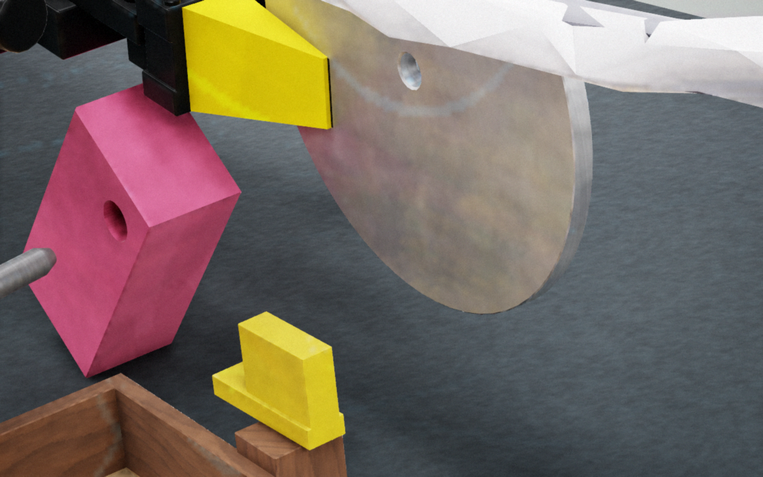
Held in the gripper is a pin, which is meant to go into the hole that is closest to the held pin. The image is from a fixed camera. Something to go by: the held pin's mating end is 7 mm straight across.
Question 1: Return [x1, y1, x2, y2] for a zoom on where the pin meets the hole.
[0, 90, 220, 310]
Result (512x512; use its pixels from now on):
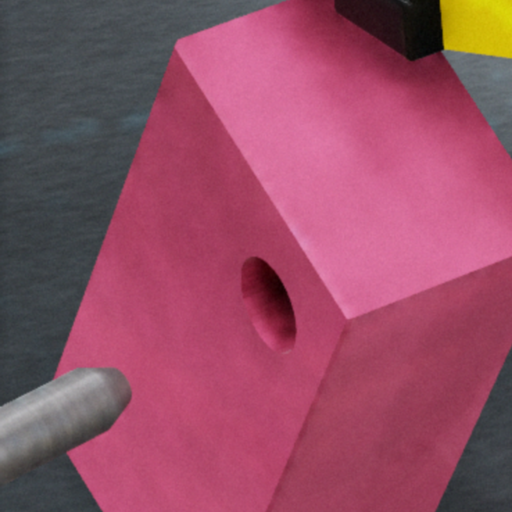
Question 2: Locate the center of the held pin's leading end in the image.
(119, 385)
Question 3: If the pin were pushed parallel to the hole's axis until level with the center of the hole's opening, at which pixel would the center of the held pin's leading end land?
(269, 327)
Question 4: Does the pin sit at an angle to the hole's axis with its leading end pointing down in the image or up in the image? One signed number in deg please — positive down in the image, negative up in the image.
-5.0
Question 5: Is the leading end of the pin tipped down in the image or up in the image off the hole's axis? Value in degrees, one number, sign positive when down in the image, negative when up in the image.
-5.0
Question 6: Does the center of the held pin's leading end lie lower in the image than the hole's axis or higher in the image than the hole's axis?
lower
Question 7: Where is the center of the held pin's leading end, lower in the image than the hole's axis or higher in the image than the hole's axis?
lower
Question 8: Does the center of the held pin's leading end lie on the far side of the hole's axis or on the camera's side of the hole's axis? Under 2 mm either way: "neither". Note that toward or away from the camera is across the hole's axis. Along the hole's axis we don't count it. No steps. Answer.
neither
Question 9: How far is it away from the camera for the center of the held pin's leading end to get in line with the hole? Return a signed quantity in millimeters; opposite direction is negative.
-1.6
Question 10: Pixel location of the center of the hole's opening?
(268, 305)
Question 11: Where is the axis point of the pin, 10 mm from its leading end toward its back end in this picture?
(46, 423)
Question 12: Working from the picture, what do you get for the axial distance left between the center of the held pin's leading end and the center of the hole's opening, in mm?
17.8
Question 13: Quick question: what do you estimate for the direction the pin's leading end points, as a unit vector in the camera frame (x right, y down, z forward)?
[0.66, -0.37, 0.66]
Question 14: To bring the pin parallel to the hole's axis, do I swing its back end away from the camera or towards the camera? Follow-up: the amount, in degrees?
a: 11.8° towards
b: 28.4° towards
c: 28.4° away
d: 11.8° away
d
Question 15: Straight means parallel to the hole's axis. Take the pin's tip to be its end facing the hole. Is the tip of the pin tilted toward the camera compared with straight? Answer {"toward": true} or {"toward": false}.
{"toward": false}
